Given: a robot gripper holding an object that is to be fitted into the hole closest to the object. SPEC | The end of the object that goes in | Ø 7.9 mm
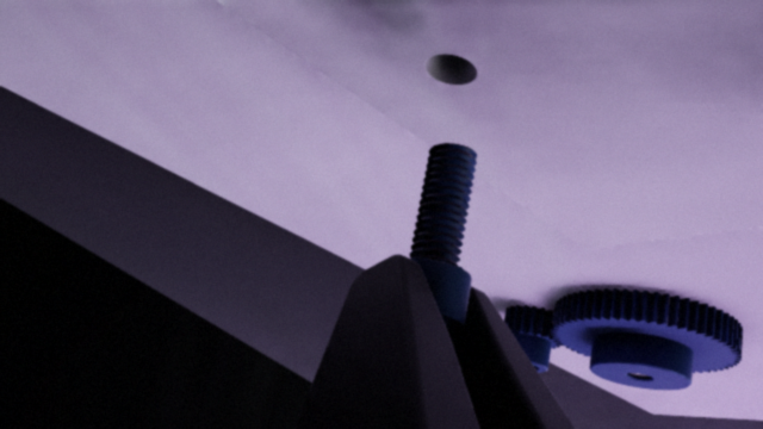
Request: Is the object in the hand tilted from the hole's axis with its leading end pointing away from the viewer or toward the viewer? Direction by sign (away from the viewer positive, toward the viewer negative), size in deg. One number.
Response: -4
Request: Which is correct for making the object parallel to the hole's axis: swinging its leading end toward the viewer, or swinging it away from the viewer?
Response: away
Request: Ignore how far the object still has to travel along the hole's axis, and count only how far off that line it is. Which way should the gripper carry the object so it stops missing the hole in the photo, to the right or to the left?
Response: It should carry it to the left.
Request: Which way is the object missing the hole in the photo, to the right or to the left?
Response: It's missing it to the right.
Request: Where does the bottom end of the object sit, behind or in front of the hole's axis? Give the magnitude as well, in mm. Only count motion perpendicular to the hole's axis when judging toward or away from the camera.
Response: in front, 0.4 mm
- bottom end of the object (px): [453, 153]
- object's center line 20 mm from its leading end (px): [432, 270]
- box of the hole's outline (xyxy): [425, 55, 476, 85]
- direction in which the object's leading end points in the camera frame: [0.19, -0.93, 0.31]
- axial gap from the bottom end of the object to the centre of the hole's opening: 15.5 mm
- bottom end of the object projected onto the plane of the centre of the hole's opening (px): [470, 73]
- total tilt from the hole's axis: 4 degrees
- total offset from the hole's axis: 3.4 mm
